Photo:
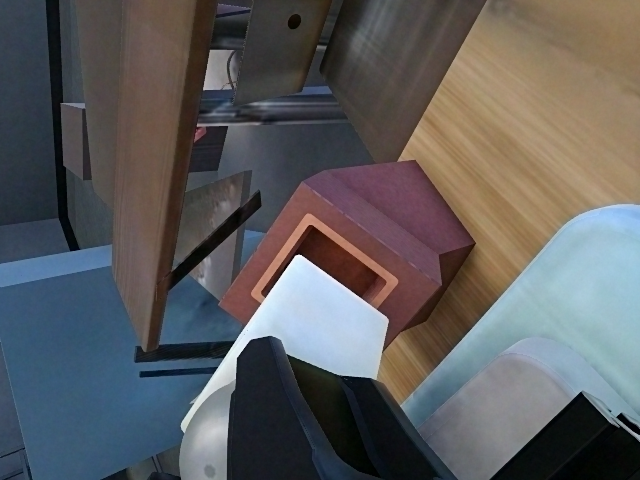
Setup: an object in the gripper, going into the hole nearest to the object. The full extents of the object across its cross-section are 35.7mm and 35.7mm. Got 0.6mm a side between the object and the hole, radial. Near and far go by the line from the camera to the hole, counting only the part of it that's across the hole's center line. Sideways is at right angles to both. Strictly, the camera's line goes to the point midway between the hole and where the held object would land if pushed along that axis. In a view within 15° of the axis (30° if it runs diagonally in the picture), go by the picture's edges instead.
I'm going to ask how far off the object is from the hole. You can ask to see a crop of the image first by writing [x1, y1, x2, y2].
[190, 190, 440, 440]
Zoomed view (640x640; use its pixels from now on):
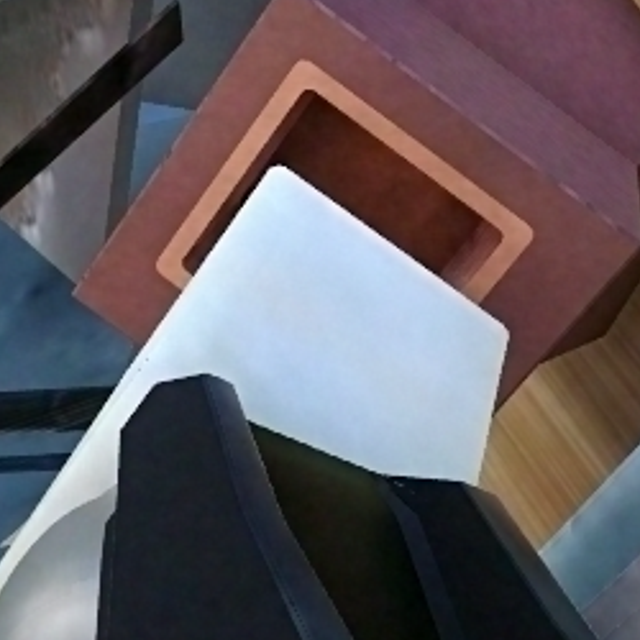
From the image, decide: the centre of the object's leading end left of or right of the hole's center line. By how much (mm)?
Right, 4.1 mm
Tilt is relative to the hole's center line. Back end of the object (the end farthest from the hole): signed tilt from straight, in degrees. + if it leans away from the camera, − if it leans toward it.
-6.4°
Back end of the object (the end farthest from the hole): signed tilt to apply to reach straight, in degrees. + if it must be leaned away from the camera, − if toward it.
6.4°
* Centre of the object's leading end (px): (314, 350)
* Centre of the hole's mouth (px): (337, 251)
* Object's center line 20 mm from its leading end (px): (285, 414)
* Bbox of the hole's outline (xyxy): [177, 85, 508, 407]
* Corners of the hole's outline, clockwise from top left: (307, 85), (508, 235), (365, 407), (177, 265)
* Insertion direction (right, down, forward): [0.21, -0.25, 0.95]
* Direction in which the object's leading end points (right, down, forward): [0.14, -0.16, 0.98]
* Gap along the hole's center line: 31.0 mm
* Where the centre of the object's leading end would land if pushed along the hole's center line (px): (361, 263)
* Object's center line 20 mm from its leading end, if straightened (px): (273, 428)
